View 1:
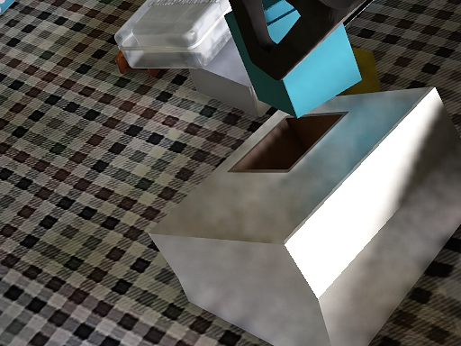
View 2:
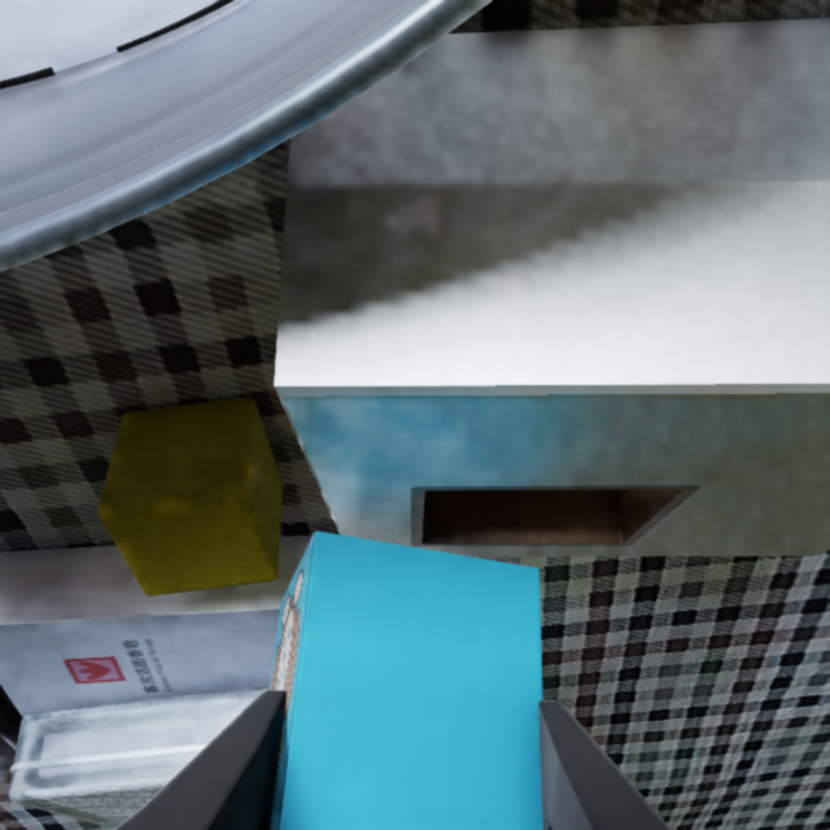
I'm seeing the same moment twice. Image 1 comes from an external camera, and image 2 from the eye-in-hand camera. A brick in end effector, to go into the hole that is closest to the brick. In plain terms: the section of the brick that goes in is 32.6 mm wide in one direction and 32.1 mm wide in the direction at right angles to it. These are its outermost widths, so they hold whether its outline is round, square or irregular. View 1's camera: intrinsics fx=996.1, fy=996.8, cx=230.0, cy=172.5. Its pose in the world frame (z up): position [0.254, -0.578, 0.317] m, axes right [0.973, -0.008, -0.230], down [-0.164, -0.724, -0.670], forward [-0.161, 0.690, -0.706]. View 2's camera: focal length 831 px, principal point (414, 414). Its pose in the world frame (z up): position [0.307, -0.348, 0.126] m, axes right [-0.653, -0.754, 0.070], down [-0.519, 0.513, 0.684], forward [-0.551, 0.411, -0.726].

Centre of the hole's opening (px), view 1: (287, 142)
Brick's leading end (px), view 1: (309, 90)
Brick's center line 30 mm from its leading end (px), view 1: (285, 23)
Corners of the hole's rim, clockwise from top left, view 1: (231, 170), (286, 118), (344, 113), (288, 169)
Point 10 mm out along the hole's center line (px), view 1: (275, 121)
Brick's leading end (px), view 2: (400, 584)
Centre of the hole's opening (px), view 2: (536, 520)
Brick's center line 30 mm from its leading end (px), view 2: (384, 802)
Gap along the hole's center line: 10.1 mm
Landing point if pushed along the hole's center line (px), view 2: (400, 519)
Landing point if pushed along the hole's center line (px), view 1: (320, 110)

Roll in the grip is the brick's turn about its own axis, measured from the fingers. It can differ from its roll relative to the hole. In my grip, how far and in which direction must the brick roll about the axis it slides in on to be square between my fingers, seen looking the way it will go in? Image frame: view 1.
15° counterclockwise

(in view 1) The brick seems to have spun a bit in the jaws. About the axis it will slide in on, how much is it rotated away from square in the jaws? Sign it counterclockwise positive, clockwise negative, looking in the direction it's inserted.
-15°

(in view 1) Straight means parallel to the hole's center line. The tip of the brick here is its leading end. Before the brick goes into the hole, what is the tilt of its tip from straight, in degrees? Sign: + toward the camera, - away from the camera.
-6°

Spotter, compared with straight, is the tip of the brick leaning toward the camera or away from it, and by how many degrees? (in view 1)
Away from the camera, 6°

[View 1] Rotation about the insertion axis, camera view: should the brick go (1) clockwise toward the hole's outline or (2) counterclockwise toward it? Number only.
2

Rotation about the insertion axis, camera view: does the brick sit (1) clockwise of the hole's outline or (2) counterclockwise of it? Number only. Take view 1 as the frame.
1

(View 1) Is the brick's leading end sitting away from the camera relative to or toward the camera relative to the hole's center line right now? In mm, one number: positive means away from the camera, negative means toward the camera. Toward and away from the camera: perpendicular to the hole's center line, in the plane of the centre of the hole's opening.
11.7

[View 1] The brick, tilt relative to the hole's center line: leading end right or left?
Left

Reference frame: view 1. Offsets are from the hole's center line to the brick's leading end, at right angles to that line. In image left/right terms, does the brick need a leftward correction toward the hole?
Yes

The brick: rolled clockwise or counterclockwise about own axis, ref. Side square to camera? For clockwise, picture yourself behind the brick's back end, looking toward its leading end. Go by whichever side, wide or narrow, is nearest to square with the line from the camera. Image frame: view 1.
Counterclockwise
